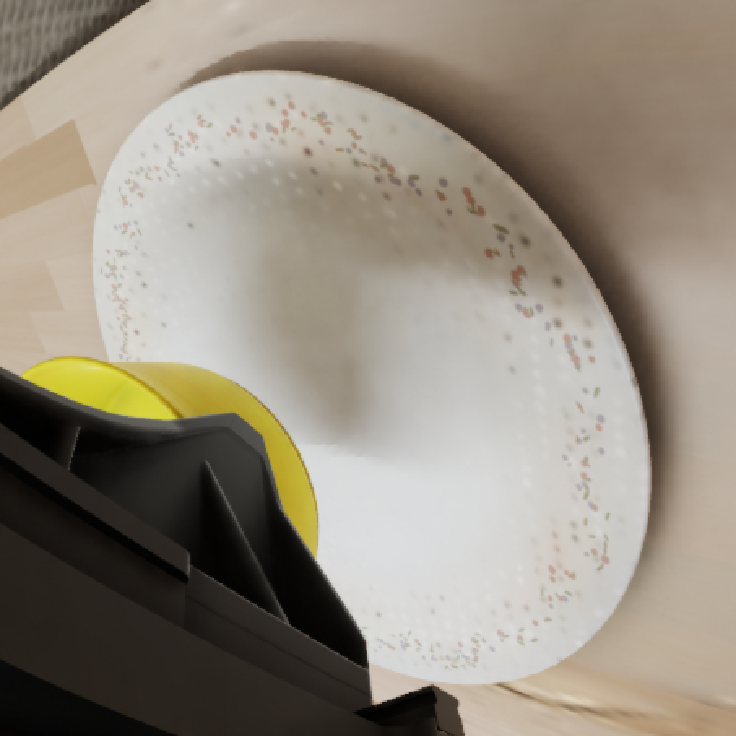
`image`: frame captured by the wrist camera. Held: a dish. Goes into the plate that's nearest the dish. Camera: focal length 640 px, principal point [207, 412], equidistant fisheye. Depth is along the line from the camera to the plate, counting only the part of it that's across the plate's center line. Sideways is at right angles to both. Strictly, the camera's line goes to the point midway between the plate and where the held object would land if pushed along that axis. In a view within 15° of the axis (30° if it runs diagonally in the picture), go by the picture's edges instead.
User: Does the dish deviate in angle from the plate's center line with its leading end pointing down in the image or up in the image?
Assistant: down

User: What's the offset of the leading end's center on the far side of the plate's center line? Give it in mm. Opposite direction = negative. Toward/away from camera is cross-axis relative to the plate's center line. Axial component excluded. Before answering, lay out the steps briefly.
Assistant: Leading end at [198, 502], plate at [300, 437]
Gap along the axis ≈ 48.1 mm
Pushed straight in, it lands at [292, 431]
Its miss has a component of 3.3 px farther from the camera
Scale that way ≈ 1.54 px/mm
Offset = 3.3 / 1.54 = 2.1 mm
Answer: 2.1

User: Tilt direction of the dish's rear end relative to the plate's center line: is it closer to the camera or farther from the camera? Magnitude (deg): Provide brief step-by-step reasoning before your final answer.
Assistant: If it were straight, the dish would be seen about 66° from end-on
It's seen about 45° from end-on
Its rear end leans 66 - 45 = 21° closer to the camera, so its leading end points farther from the camera
Answer: 21° closer

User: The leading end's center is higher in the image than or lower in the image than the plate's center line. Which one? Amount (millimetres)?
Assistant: 3.6 mm higher
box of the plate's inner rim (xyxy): [106, 106, 623, 676]
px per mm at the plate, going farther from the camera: 1.6
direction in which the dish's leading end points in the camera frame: [0.61, -0.23, 0.76]
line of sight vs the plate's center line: 55°
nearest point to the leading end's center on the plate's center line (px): [206, 509]
